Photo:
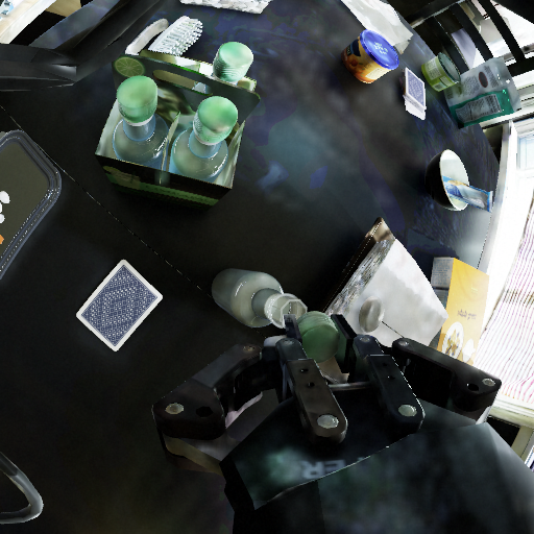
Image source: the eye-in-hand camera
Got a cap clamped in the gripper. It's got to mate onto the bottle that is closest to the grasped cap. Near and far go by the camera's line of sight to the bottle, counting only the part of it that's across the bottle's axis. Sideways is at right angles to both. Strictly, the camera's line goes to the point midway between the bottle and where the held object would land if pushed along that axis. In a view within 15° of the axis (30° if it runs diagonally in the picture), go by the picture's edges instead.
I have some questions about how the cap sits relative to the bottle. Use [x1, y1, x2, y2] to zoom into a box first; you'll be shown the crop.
[240, 260, 350, 370]
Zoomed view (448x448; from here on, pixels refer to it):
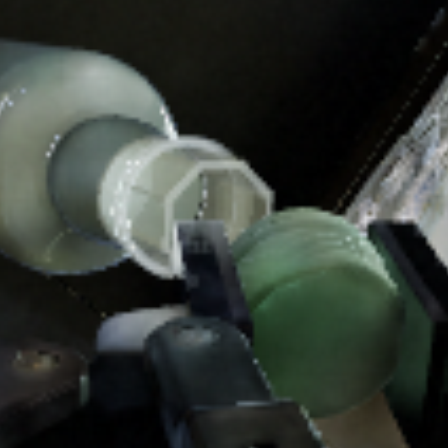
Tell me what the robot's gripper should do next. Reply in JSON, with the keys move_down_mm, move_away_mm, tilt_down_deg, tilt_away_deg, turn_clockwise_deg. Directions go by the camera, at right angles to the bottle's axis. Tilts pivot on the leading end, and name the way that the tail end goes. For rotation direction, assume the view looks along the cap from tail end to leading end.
{"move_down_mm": -4.3, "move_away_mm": -9.7, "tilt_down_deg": -19, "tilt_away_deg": 14, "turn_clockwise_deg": 0}
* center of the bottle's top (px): (218, 221)
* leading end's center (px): (296, 283)
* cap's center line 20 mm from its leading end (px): (321, 346)
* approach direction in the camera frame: [-0.38, -0.03, 0.93]
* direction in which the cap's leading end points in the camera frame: [-0.02, -0.22, 0.98]
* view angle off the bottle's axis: 30 deg
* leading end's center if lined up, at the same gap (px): (257, 236)
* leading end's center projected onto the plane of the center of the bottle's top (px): (256, 266)
